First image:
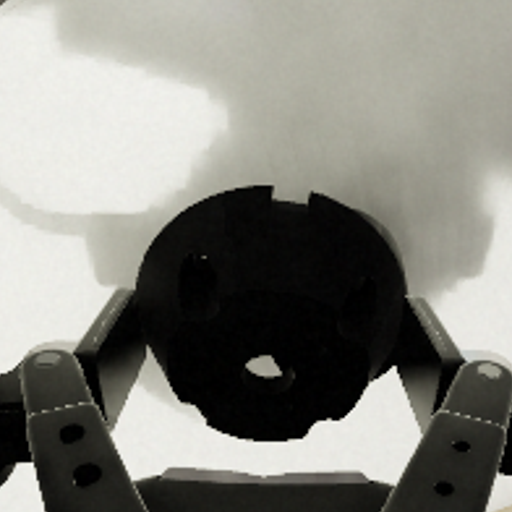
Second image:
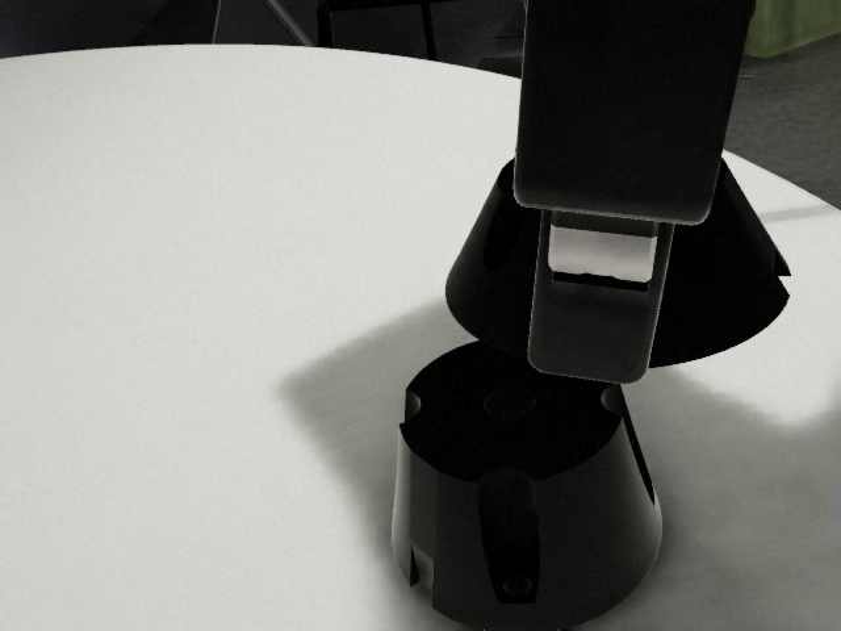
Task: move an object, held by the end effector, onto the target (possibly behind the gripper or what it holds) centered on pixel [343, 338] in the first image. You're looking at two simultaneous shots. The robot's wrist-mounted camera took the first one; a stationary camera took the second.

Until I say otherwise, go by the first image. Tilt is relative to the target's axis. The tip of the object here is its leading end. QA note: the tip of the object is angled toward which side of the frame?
Right

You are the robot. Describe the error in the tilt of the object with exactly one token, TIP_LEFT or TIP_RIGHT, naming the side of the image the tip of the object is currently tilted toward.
TIP_RIGHT

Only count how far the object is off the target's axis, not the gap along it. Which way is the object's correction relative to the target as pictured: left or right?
Right

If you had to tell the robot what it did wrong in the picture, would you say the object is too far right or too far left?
I'd say it's too far left.

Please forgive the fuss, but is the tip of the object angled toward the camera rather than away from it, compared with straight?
No

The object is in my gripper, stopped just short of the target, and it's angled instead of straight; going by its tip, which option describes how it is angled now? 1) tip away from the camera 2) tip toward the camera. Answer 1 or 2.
1

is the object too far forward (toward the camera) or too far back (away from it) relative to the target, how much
too far forward, 26.4 mm

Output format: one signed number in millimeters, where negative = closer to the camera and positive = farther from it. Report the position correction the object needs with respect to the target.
26.4

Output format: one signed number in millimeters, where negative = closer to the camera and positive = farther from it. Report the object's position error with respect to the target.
-26.4
